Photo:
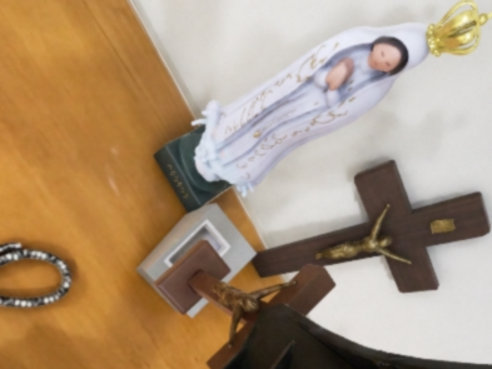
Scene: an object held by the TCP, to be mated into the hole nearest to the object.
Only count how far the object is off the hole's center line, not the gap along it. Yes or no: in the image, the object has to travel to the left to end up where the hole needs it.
No
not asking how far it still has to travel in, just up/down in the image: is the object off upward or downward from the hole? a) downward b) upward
a
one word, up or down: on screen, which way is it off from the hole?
down
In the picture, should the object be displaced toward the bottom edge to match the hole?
No
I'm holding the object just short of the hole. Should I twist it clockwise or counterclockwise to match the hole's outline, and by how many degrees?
Counterclockwise, 2 degrees.
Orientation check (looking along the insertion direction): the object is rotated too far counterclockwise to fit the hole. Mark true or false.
False
